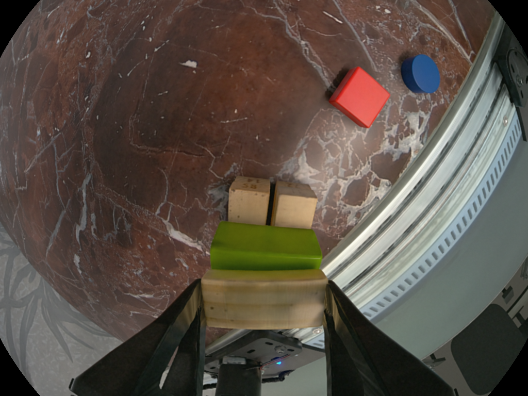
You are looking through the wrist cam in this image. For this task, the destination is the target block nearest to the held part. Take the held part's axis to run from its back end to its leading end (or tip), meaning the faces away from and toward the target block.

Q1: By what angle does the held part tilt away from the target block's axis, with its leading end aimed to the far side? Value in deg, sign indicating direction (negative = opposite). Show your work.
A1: Leading end at (264, 294)
10 mm back along its center line: (264, 303)
If it were straight, that would be at (264, 308)
The difference has a component of 4.2 px to the near side
At about 1.16 px/mm, that's 4.2 / 1.16 = 3.6 mm
Its back end leans asin(3.6 / 10) = 21° that way, so its leading end points to the far side
Final answer: 21
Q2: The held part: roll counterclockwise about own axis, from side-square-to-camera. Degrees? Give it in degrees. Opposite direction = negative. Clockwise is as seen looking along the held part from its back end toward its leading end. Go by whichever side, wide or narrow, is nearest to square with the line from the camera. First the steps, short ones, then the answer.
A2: Across its leading end, its midline runs from (210, 291) to (320, 291)
Square to the camera, that would run from (210, 290) to (319, 293)
So it's rolled about 2° counterclockwise
Final answer: 2
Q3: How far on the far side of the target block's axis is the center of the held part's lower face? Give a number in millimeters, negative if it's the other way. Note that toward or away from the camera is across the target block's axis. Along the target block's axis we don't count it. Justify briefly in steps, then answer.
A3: Leading end at (264, 294), target block at (264, 274)
Gap along the axis ≈ 9.0 mm
Pushed straight on, it lands at (265, 282)
Its miss has a component of 8.1 px to the far side
Scale that way ≈ 1.23 px/mm
Offset = 8.1 / 1.23 = 6.6 mm
Final answer: 6.6
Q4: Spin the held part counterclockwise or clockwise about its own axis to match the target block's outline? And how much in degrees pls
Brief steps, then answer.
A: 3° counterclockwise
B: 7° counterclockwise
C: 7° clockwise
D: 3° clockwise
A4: Across its leading end, its midline runs from (210, 291) to (320, 291)
Matched to the target block, that would run from (210, 286) to (319, 297)
So it's rolled about 7° counterclockwise
Final answer: C
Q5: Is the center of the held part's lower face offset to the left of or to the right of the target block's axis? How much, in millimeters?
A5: right, 0.7 mm
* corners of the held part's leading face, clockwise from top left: (208, 268), (321, 267), (317, 313), (212, 313)
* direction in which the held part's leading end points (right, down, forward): [0.02, -0.03, 1.00]
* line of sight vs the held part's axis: 28°
